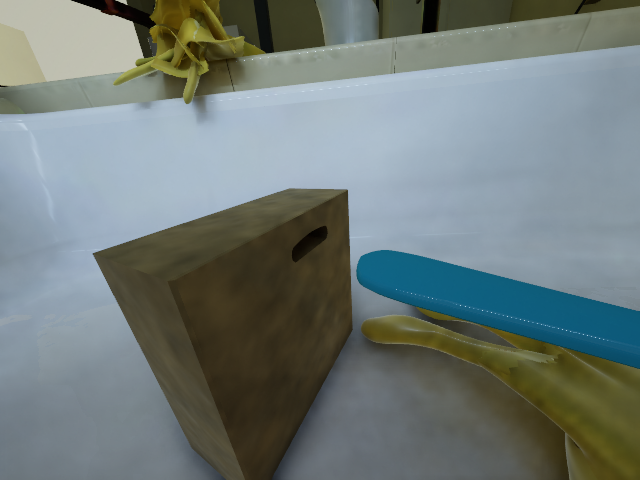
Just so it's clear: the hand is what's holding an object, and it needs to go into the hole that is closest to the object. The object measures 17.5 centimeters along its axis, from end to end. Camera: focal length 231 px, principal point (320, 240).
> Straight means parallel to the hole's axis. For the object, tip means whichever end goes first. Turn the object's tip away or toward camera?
toward
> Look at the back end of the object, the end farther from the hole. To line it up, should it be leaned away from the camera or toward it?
Away
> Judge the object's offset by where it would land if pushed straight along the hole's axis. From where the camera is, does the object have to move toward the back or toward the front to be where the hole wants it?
front
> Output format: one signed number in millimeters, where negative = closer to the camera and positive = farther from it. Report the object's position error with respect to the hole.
6.3
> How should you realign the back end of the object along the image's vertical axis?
Tilt it up
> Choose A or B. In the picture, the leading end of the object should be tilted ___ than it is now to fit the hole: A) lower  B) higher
A
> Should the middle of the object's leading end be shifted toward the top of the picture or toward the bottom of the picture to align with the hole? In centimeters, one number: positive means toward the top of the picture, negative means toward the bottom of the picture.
0.45
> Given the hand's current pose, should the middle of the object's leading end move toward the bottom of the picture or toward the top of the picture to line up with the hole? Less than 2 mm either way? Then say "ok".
up
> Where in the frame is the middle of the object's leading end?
(361, 261)
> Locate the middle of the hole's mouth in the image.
(311, 240)
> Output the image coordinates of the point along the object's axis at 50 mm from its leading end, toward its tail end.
(566, 314)
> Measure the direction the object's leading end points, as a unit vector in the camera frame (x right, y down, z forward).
[-0.79, -0.17, 0.58]
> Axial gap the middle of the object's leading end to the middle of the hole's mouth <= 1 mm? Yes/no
no
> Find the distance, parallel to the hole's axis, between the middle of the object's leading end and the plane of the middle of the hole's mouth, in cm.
1.71 cm
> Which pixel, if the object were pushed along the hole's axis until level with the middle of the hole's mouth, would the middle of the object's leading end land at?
(318, 254)
